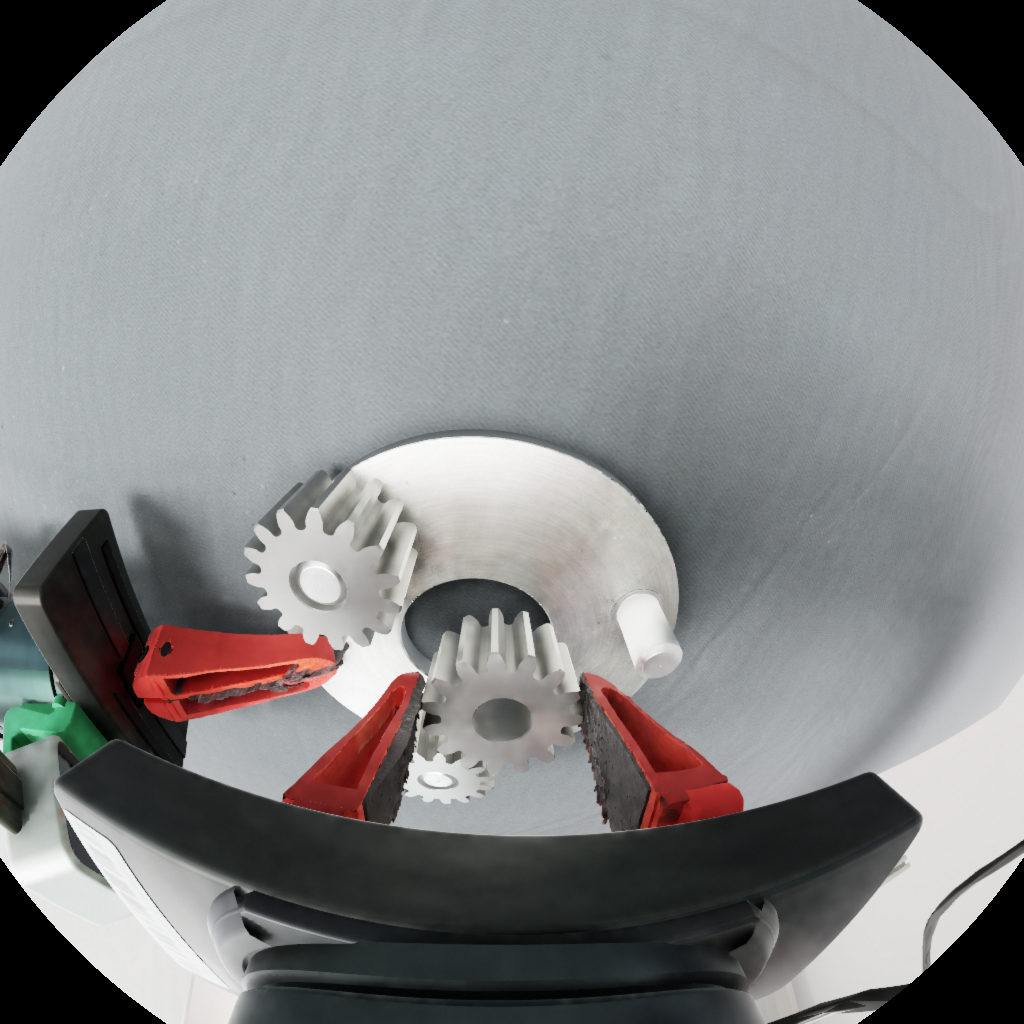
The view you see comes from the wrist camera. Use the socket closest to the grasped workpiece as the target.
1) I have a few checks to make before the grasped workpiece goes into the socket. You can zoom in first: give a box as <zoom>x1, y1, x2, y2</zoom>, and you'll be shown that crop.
<zoom>360, 470, 680, 790</zoom>
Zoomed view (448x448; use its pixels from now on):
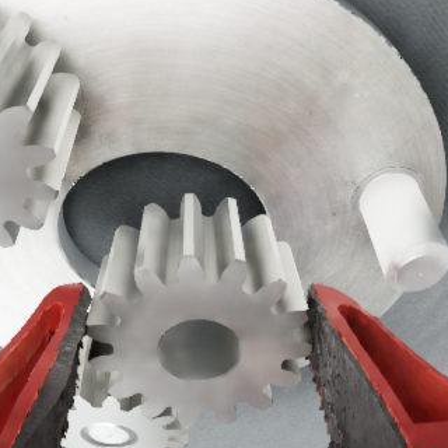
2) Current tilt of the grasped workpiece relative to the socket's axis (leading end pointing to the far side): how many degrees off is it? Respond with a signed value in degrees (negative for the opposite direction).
14
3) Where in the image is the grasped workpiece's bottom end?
(198, 278)
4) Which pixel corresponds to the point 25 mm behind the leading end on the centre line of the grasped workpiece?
(199, 350)
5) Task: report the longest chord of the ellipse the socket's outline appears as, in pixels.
214 px
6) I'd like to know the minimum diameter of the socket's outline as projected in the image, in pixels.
154 px
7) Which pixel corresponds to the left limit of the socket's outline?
(57, 235)
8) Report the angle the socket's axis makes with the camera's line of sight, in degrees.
43°
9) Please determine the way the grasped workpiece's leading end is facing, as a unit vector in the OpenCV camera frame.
[-0.03, -0.21, 0.98]
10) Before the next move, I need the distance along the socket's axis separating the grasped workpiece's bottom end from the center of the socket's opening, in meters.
0.0128 m
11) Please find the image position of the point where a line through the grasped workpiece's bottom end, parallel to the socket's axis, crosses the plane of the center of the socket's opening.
(197, 239)
